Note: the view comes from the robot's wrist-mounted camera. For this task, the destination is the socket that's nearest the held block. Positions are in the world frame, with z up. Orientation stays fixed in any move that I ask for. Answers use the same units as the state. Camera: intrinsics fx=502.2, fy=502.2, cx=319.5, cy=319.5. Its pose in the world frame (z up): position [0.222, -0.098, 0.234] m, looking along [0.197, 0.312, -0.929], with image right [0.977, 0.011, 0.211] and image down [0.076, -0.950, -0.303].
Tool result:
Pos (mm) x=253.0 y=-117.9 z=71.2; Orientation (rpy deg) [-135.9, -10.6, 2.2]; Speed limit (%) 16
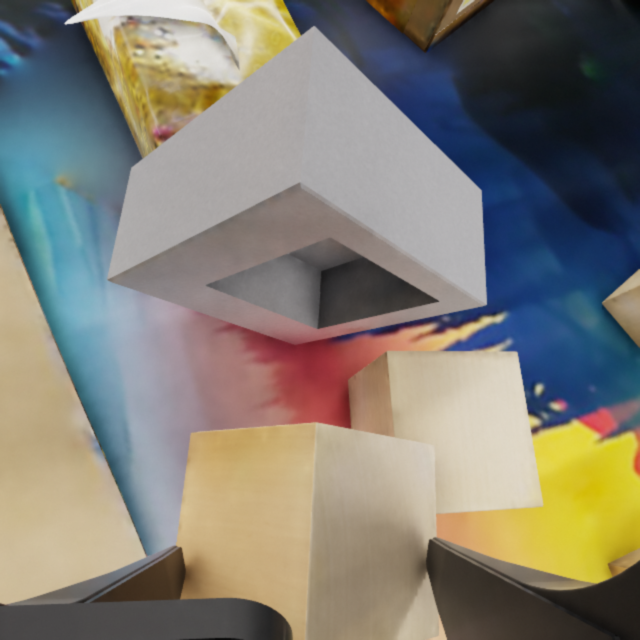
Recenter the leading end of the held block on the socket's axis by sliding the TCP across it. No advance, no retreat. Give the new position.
x=251.9 y=-117.8 z=77.3
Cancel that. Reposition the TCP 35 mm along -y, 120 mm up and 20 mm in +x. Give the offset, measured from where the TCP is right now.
x=20.0 y=-35.0 z=120.0
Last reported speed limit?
16%
